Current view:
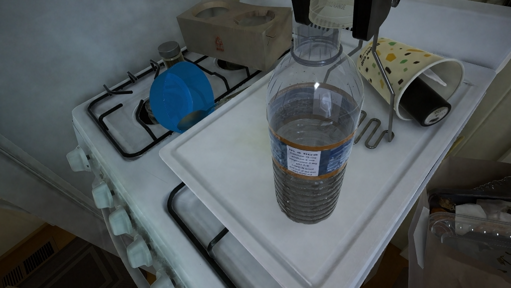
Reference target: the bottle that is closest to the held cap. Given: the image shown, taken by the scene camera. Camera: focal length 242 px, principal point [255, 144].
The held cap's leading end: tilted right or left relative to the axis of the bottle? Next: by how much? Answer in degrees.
0°
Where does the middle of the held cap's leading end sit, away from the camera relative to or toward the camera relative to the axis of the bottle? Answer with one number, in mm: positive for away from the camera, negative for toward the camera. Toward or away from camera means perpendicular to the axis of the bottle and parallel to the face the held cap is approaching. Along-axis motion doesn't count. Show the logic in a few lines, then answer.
Leading end at [337, 15], bottle at [317, 29]
Gap along the axis ≈ 6.9 mm
Pushed straight on, it lands at [335, 29]
Its miss has a component of 0.2 px toward the camera
Scale that way ≈ 0.93 px/mm
Offset = 0.2 / 0.93 = 0.2 mm
Answer: -0.2
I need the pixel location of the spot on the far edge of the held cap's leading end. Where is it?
[337, 3]
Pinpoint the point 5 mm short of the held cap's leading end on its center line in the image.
[338, 4]
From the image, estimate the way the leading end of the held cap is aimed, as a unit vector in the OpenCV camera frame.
[0.12, 0.63, 0.76]
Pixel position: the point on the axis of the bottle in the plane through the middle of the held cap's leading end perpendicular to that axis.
[318, 15]
